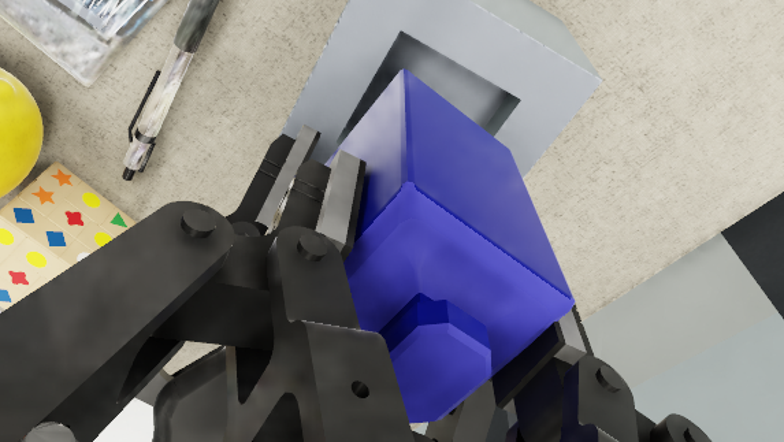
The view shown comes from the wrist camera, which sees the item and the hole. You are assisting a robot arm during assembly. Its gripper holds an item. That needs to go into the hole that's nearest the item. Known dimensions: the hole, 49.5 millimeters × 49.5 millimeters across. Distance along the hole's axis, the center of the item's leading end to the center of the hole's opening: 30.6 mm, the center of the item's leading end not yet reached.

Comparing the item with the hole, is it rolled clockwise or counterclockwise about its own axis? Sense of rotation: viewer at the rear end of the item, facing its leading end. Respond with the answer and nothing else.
clockwise
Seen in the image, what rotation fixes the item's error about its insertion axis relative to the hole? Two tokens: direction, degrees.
anticlockwise 9
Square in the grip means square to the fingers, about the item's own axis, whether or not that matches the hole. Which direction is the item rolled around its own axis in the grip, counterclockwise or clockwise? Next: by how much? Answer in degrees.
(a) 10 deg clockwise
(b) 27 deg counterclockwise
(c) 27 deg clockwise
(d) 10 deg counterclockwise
a
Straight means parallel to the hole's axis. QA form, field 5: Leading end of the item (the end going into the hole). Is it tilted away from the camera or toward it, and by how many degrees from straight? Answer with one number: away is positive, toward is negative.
4°
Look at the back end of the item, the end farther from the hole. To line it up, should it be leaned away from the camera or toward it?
Away
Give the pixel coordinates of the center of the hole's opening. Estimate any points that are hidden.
(425, 121)
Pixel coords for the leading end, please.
(414, 161)
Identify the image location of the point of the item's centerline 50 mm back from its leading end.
(419, 245)
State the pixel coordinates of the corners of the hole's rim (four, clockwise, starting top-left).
(400, 29), (522, 99), (446, 201), (334, 142)
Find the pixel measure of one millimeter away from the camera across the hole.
2.5
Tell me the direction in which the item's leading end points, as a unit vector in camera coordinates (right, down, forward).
[0.03, -0.46, 0.89]
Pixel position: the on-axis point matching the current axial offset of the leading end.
(425, 161)
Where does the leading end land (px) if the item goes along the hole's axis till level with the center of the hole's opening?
(415, 121)
